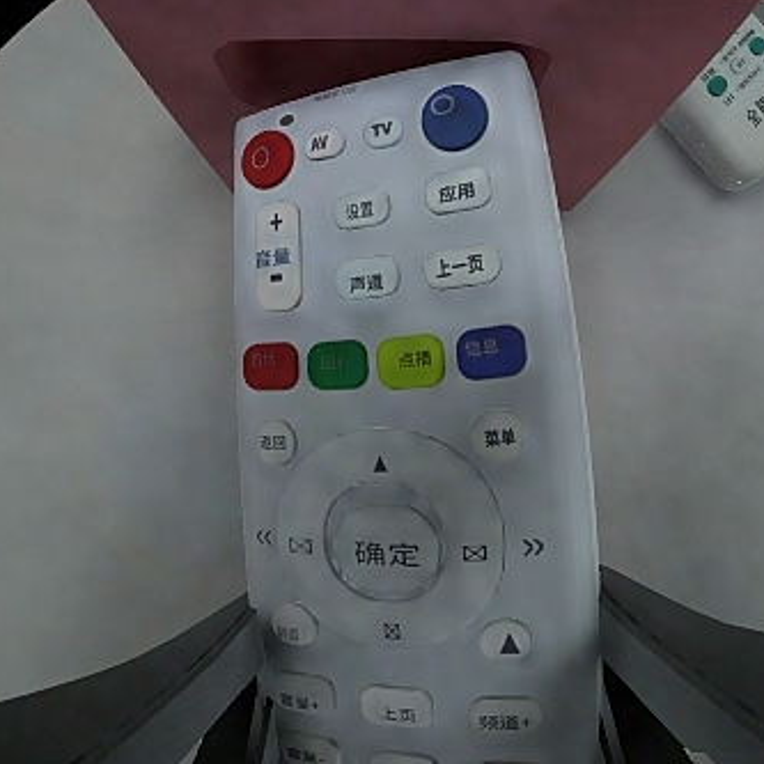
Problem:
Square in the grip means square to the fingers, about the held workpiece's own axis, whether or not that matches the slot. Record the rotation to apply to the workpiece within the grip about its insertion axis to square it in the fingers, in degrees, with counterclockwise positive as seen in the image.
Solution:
-18°

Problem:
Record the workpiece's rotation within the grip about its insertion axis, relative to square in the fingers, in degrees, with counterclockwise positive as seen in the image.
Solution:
+18°

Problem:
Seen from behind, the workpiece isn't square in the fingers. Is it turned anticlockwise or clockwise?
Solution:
anticlockwise

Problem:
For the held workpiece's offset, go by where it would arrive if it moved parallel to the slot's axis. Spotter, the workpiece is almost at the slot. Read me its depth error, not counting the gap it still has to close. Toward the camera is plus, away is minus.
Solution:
-3.0 mm

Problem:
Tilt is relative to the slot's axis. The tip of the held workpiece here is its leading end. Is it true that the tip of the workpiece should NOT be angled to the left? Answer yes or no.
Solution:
yes

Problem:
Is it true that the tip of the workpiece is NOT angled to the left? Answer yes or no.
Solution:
no

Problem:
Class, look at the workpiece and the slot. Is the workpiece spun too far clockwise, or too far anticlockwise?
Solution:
anticlockwise

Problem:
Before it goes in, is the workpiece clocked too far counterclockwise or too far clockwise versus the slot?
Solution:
counterclockwise
